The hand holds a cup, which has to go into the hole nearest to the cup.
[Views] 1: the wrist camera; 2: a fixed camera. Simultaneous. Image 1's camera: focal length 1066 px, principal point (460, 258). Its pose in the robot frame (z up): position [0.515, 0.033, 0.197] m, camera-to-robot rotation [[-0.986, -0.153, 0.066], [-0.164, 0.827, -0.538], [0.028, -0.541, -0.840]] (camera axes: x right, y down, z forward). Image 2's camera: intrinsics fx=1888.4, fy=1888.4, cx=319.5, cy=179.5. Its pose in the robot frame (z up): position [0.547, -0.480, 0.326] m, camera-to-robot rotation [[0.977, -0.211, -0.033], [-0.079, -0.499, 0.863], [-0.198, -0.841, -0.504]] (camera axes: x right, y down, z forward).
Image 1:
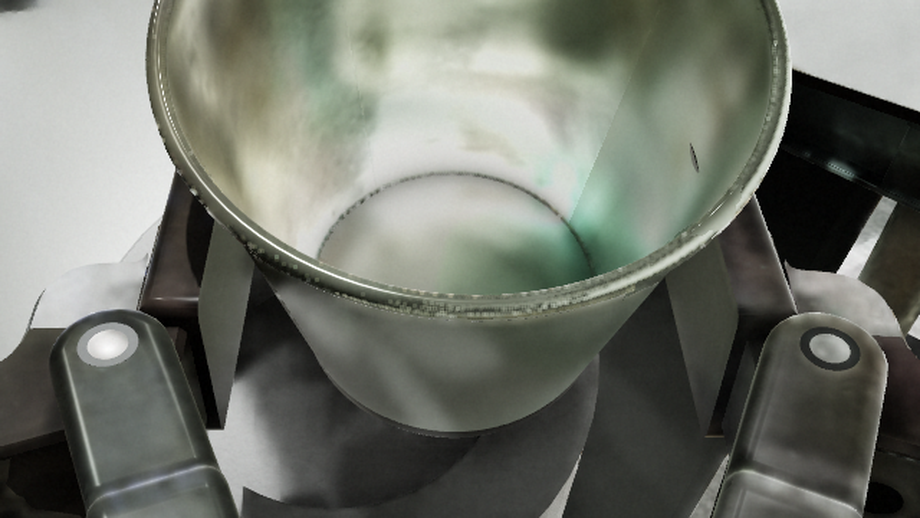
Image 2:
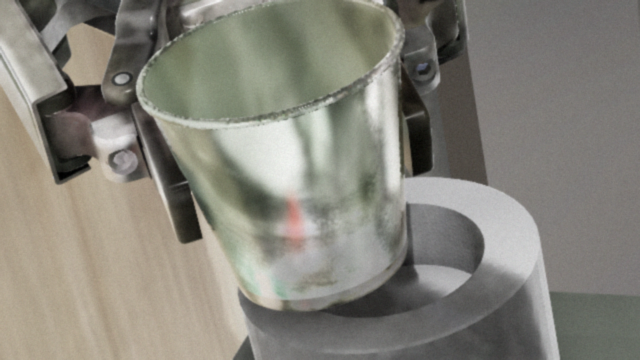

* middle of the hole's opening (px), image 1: (341, 346)
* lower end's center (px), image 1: (452, 301)
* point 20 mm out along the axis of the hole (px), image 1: (332, 282)
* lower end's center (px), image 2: (323, 265)
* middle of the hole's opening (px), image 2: (386, 258)
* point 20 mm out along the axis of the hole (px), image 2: (373, 197)
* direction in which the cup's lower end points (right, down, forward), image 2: [0.21, 0.86, 0.47]
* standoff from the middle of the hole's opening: 7.0 mm
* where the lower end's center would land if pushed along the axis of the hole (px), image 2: (328, 286)
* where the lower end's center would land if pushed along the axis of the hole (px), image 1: (452, 323)

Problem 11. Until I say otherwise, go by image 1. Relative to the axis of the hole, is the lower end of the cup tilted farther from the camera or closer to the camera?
farther

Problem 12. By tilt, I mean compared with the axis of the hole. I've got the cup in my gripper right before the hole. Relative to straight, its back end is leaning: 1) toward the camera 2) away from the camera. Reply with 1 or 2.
1

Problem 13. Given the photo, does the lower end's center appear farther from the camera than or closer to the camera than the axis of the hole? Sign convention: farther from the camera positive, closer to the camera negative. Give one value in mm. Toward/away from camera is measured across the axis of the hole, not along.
3.3

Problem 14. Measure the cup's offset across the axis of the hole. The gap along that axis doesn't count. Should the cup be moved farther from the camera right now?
No

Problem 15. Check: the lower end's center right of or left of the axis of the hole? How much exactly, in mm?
right, 18.2 mm

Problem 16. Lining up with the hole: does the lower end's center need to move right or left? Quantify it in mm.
left, 18.2 mm

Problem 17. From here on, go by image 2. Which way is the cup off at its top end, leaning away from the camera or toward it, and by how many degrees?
Away from the camera, 2°

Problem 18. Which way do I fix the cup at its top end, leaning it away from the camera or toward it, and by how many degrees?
Toward the camera, 2°
